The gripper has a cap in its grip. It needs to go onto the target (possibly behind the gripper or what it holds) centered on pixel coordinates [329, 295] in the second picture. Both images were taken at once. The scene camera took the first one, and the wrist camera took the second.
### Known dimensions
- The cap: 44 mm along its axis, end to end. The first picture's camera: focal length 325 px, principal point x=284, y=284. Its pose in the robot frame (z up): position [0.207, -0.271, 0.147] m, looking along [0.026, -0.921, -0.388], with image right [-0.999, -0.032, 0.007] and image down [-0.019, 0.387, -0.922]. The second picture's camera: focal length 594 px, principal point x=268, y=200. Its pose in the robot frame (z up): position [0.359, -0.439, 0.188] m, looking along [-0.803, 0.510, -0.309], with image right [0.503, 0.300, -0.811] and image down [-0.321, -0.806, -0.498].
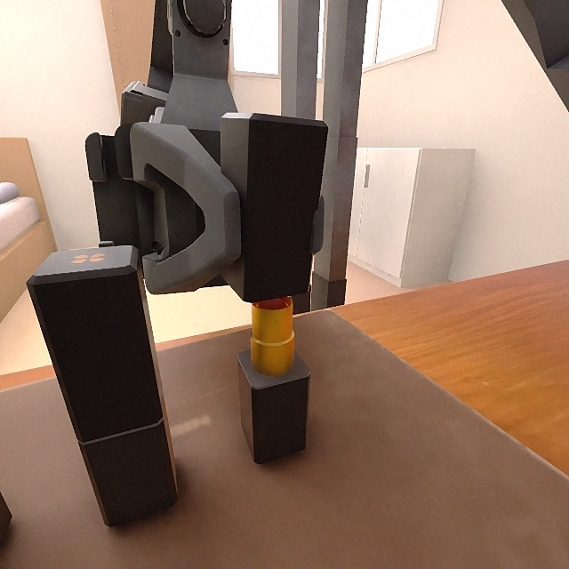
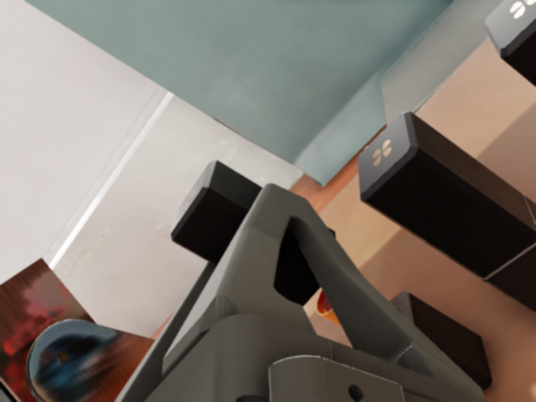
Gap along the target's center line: 8.0 mm
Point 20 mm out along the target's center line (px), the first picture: x=271, y=239
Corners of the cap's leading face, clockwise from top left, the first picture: x=218, y=273, x=278, y=265, x=312, y=291, x=245, y=304
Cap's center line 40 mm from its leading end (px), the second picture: x=202, y=204
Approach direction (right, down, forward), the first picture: [-0.01, 0.92, 0.39]
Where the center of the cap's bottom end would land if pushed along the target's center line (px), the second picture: x=336, y=282
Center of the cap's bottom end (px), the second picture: x=316, y=270
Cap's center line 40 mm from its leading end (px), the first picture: x=273, y=134
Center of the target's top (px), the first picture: x=272, y=301
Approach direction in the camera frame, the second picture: [0.81, 0.50, 0.31]
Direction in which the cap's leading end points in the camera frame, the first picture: [-0.08, 0.90, 0.42]
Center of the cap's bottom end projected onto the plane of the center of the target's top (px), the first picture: x=264, y=306
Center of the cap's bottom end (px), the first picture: x=264, y=282

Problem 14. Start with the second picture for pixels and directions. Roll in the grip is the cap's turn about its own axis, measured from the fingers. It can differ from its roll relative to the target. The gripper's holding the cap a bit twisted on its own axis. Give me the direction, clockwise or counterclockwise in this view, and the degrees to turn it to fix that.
Clockwise, 8°

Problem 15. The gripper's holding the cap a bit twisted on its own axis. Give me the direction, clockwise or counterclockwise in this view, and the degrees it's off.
Counterclockwise, 8°

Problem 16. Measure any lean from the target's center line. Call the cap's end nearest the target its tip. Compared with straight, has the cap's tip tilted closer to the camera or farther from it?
Closer to the camera.
